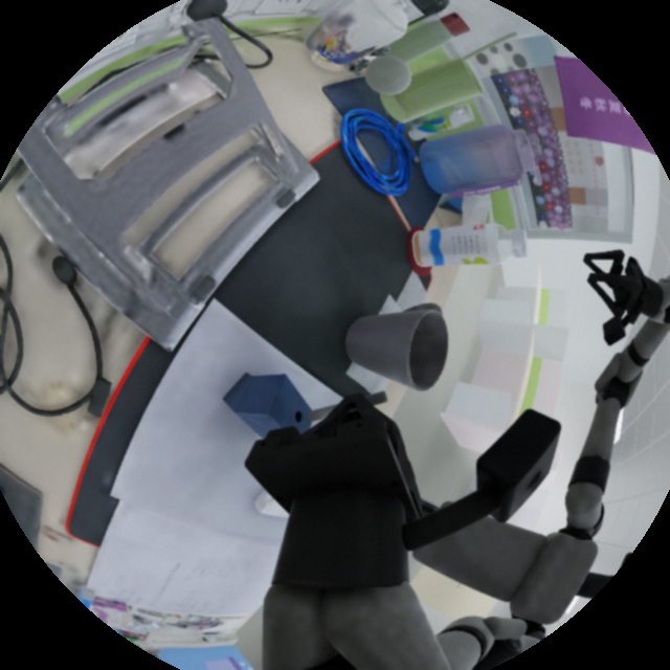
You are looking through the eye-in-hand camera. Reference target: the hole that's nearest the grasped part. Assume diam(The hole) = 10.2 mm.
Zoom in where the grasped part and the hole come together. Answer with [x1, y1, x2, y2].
[260, 350, 370, 460]
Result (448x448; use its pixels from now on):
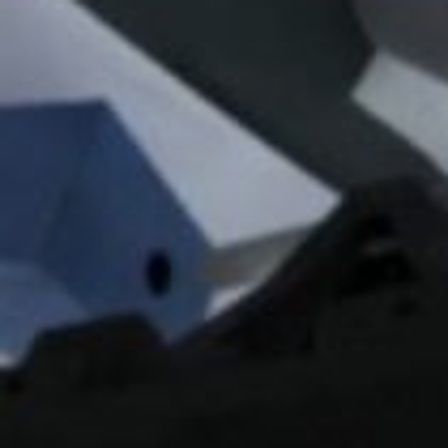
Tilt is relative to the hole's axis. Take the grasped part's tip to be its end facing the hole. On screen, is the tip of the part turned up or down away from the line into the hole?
down
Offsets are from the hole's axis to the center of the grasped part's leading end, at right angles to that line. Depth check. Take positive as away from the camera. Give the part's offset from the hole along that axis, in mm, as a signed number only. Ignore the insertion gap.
+3
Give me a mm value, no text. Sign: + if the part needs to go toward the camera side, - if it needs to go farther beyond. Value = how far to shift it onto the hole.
3
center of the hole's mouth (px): (159, 272)
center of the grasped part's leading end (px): (206, 272)
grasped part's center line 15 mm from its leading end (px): (273, 256)
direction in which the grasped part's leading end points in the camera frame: [-0.92, 0.32, 0.21]
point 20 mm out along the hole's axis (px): (245, 274)
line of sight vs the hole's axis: 58.6°
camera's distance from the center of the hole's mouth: 21.8 cm
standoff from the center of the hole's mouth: 10 mm
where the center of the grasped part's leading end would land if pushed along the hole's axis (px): (165, 271)
